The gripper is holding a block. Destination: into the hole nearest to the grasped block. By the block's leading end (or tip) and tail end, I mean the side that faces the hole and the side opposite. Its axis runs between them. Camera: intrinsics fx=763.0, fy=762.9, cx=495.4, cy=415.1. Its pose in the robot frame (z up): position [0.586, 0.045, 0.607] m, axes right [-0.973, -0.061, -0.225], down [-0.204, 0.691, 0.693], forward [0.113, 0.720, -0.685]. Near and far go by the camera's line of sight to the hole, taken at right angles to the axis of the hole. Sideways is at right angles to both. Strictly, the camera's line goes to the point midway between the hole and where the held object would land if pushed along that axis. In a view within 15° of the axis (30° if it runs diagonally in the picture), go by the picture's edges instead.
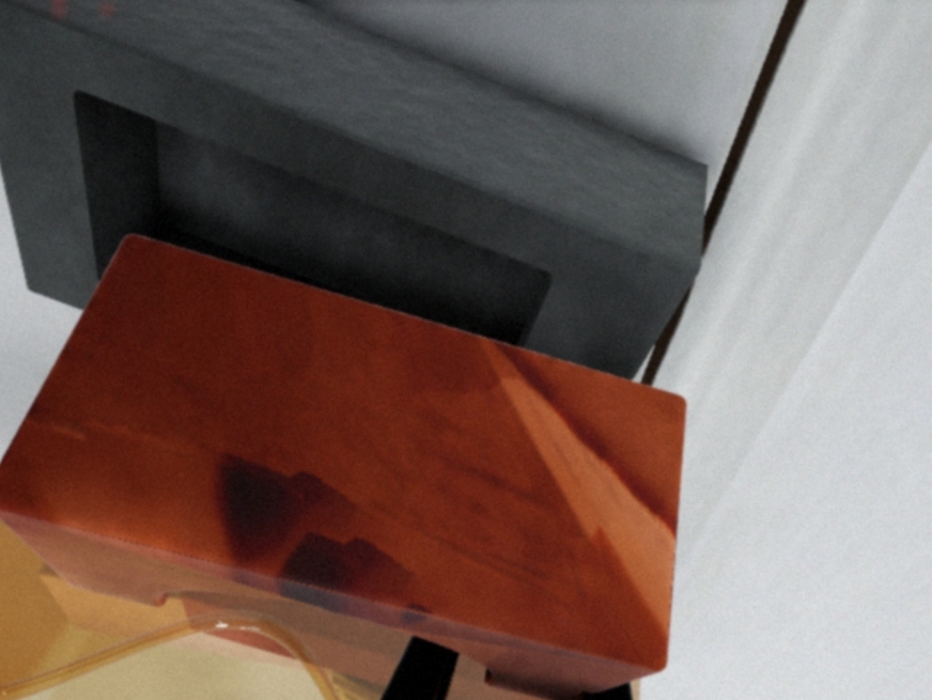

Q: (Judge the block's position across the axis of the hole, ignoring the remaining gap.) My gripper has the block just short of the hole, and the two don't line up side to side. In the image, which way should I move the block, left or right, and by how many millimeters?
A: Left, 17 mm

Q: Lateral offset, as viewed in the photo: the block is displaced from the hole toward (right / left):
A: Right

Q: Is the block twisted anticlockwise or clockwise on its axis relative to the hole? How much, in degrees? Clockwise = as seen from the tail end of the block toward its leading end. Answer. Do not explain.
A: clockwise, 1 degree

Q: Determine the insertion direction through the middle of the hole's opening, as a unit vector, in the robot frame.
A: [0.00, 0.00, -1.00]

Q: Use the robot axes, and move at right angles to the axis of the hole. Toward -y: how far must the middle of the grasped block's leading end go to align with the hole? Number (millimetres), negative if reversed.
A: 1

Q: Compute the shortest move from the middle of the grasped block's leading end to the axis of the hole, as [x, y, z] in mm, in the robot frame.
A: [18.0, -0.9, 0.0]

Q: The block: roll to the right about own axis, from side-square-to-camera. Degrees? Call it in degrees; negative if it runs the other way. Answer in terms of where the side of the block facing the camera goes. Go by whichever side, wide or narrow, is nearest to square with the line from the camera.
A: 0

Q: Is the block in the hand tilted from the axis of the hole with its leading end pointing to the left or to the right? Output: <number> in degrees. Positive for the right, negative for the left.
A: -9

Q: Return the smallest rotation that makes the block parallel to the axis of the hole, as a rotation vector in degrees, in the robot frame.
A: [15, 3, 0]

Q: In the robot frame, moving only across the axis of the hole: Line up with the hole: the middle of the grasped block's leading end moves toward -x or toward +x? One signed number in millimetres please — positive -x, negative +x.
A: -18

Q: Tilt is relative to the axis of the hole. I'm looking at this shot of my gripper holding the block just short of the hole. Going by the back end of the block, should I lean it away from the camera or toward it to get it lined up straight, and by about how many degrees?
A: Toward the camera, 13°

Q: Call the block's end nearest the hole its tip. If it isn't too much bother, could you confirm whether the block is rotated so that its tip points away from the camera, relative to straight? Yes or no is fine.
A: No

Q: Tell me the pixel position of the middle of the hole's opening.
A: [305, 280]

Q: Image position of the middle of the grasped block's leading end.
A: [402, 382]

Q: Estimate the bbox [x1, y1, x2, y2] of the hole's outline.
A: [71, 87, 555, 430]

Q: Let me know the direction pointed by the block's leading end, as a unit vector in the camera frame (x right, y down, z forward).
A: [0.18, -0.86, 0.47]

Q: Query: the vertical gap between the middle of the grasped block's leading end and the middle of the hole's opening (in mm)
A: 14 mm

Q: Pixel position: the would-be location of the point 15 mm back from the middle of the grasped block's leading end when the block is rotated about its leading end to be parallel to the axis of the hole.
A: [358, 477]
